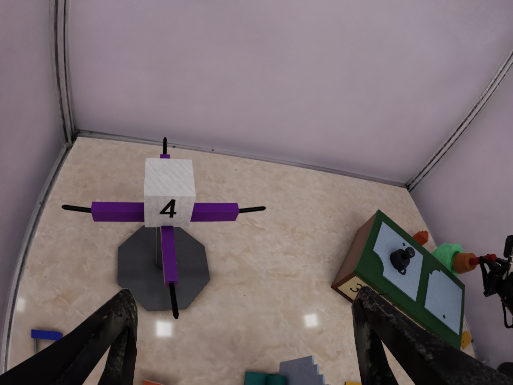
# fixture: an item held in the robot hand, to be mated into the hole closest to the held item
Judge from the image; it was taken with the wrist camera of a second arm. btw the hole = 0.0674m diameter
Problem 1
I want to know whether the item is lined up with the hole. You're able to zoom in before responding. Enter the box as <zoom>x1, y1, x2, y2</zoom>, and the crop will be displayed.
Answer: <zoom>413, 230, 513, 330</zoom>
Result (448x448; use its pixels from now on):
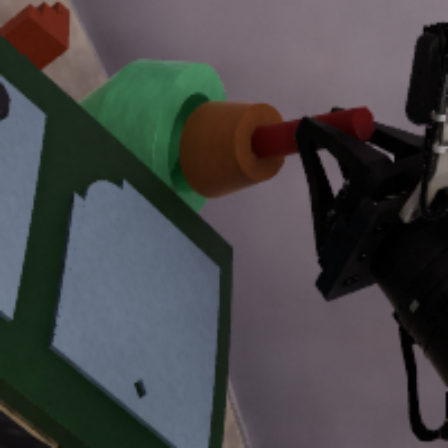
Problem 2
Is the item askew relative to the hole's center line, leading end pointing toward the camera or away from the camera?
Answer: away
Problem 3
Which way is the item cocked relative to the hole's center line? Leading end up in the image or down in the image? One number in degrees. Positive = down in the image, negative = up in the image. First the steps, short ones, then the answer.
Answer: Leading end at (214, 149)
50 mm back along its center line: (260, 142)
If it were straight, that would be at (276, 156)
The difference has a component of 12.3 px up in the image
At about 1.63 px/mm, that's 12.3 / 1.63 = 7.5 mm
Its rear end leans asin(7.5 / 50) = 9° that way, so its leading end points down in the image
Answer: 9
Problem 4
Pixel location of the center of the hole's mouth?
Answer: (192, 143)
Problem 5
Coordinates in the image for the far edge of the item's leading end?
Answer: (248, 150)
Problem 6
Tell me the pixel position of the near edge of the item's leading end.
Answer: (179, 148)
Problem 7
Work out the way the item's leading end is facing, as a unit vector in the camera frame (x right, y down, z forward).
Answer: [0.10, 0.31, 0.94]
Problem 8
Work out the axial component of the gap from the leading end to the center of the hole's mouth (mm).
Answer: 22.6 mm
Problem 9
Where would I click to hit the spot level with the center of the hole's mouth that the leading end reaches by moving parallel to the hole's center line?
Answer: (187, 146)
